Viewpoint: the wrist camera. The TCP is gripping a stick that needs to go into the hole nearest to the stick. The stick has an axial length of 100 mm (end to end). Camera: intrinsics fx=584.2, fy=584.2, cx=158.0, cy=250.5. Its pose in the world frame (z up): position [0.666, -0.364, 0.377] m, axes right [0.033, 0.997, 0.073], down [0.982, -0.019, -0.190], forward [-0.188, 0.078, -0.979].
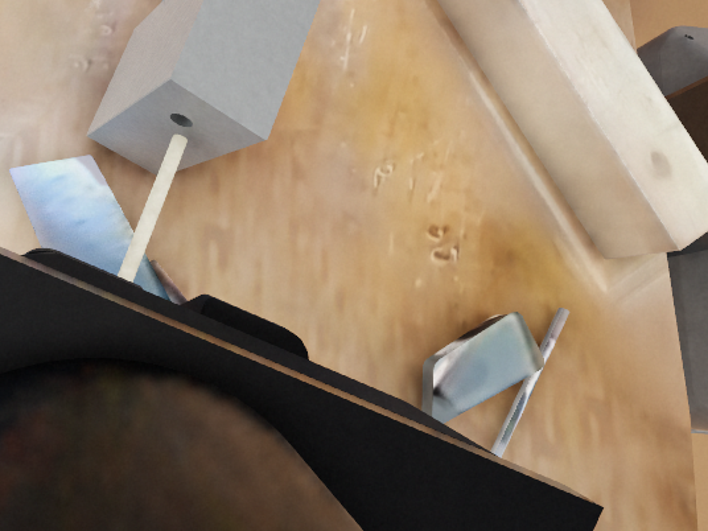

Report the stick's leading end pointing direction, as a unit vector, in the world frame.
[-0.92, 0.38, -0.06]

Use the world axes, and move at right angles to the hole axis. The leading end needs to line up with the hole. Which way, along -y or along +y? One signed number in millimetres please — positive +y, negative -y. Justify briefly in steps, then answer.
Move right ≈ -1.8 mm, along [0.40, 0.92, -0.05]
Move farther from the camera ≈ -7.0 mm, along [-0.02, -0.05, -1.00]
y: -1.8 × 0.92 + -7.0 × -0.05 = -1.3 mm
Final answer: -1.3

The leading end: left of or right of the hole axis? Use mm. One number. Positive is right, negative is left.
1.8

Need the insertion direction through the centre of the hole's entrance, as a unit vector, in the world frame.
[-0.92, 0.40, 0.00]

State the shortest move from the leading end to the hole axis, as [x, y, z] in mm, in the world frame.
[-0.6, -1.3, 7.1]

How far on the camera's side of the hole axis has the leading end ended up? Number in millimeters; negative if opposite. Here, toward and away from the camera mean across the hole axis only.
-7.0

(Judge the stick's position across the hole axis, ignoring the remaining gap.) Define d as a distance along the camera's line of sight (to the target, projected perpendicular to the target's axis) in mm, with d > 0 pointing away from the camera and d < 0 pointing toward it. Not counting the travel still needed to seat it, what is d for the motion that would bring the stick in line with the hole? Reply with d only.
-7.0

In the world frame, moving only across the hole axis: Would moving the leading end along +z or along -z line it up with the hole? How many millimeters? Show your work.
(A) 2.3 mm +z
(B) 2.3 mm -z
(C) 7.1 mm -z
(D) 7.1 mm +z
Move right ≈ -1.8 mm, along [0.40, 0.92, -0.05]
Move farther from the camera ≈ -7.0 mm, along [-0.02, -0.05, -1.00]
z: -1.8 × -0.05 + -7.0 × -1.0 = 7.1 mm
Final answer: D

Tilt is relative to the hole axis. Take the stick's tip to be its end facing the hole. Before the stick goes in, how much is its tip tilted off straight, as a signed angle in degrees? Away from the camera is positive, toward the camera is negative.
+4°

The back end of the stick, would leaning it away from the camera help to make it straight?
Yes

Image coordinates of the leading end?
[180, 138]

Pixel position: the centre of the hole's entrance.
[181, 120]

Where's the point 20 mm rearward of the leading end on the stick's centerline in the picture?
[158, 195]

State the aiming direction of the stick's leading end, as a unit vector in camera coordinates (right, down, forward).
[0.34, -0.90, 0.26]

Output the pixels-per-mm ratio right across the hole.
3.4

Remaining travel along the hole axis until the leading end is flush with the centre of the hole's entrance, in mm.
2.5 mm

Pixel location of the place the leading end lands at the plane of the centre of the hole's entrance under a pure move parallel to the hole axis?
[183, 131]

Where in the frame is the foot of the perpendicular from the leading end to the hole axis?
[178, 127]
